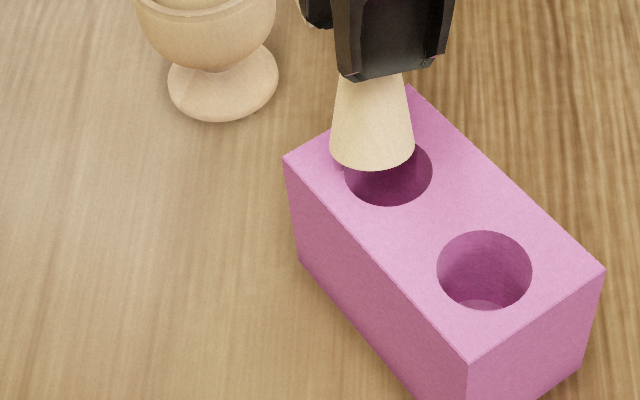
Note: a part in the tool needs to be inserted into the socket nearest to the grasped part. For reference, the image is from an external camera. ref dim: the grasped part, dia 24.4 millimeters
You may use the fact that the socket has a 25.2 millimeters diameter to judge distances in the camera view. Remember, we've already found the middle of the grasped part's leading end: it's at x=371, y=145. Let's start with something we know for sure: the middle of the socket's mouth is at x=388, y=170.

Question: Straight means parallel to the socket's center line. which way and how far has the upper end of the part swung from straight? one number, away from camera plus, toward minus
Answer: +14.4°
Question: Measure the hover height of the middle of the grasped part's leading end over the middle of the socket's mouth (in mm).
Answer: 4
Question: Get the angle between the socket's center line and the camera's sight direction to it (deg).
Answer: 38.1
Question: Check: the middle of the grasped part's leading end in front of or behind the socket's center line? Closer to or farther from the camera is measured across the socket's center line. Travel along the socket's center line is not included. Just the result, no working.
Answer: Behind
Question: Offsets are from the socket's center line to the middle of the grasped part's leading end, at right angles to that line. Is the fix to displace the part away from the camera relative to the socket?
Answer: No
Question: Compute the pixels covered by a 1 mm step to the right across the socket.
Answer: 3.5
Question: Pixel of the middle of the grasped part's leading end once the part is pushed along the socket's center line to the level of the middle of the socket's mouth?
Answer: x=372, y=155
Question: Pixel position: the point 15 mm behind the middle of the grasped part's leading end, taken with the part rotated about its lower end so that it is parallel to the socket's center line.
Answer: x=369, y=110
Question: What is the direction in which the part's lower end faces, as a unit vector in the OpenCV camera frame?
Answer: [0.05, 0.78, 0.63]
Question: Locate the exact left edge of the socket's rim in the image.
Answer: x=343, y=173
